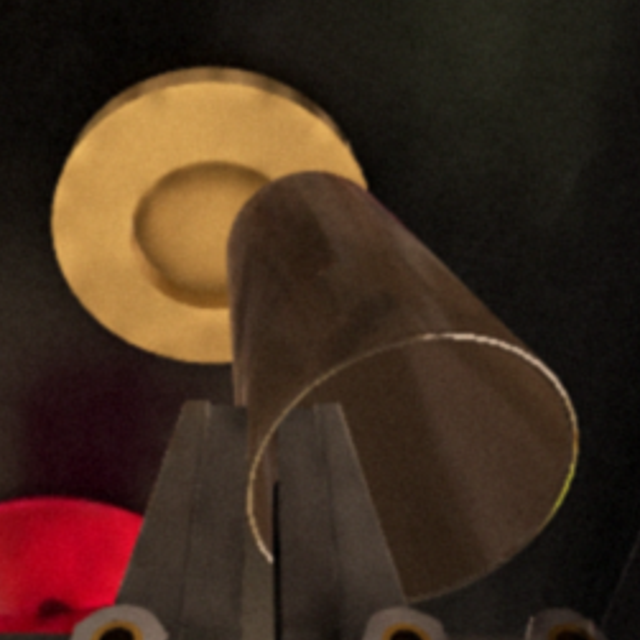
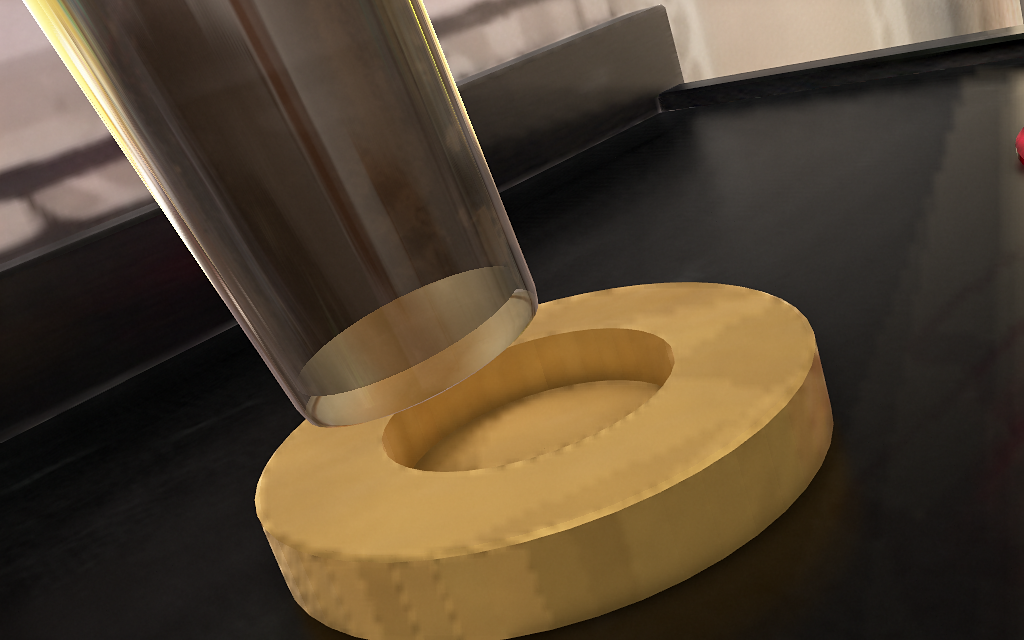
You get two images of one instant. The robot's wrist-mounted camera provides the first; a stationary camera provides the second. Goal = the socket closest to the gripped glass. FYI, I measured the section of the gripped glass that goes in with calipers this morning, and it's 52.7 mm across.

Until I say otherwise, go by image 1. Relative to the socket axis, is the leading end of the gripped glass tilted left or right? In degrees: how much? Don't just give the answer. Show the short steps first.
Leading end at (307, 247)
50 mm back along its center line: (342, 323)
If it were straight, that would be at (327, 342)
The difference has a component of 16.2 px right
At about 3.85 px/mm, that's 16.2 / 3.85 = 4.2 mm
Its back end leans asin(4.2 / 50) = 5° that way, so its leading end points left
Final answer: 5 deg left
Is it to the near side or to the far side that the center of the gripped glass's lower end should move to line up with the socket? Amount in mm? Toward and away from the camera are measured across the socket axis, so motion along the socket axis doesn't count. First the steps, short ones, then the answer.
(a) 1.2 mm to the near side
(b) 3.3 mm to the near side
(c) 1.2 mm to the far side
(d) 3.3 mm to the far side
Image 1: leading end at (307, 247), socket at (215, 239)
Image 2: leading end at (423, 357), socket at (526, 392)
Let g be the gap along the axis, d the offset away from image 1's camera, and s the offset to the right in image 1
s ≈ 28.3 mm
In image 1 it looks 2.5 mm out along the axis: 0.49 g + 0.87 d - 0.1 s = 2.5
In image 2 it looks 12.8 mm out along the axis: 0.93 g + 0.25 d + 0.26 s = 12.8
Solving: g = 5.0 mm, d = 3.3 mm
Final answer: b
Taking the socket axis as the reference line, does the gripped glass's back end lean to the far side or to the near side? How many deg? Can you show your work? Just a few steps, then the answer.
If it were straight, the gripped glass would be seen about 31° from end-on
It's seen about 26° from end-on
Its back end leans 31 - 26 = 5° to the near side, so its leading end points to the far side
Final answer: 5 deg to the near side
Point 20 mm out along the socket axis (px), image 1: (216, 273)
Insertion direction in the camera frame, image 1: [-0.09, -0.55, 0.83]
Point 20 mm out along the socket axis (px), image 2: (492, 289)
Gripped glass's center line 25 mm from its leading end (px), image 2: (364, 246)
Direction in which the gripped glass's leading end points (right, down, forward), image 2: [0.42, 0.85, 0.31]
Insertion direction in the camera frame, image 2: [0.30, 0.91, 0.30]
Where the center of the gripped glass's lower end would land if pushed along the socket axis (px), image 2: (430, 379)
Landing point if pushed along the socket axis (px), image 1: (305, 239)
